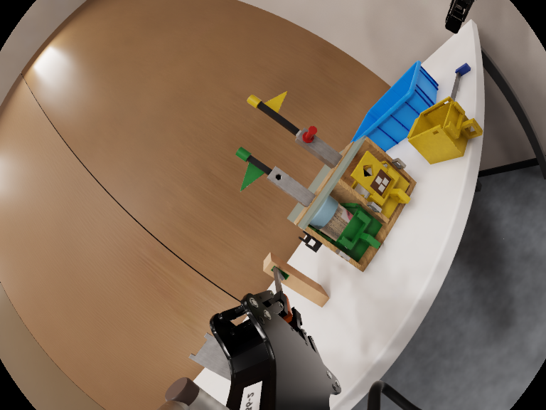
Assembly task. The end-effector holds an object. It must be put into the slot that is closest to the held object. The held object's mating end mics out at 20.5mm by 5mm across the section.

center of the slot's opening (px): [280, 272]
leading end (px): [278, 272]
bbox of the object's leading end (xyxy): [272, 266, 284, 279]
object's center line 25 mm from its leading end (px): [280, 278]
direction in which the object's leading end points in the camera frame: [-0.04, 0.01, 1.00]
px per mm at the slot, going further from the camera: 0.7
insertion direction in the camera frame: [-0.04, -0.01, 1.00]
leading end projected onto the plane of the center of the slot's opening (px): [278, 272]
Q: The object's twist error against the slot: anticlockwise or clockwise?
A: The twist error is clockwise.
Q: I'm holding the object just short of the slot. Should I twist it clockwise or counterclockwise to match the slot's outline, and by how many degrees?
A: Counterclockwise, 18 degrees.
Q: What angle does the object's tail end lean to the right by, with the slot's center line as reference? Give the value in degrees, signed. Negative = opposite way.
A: 0
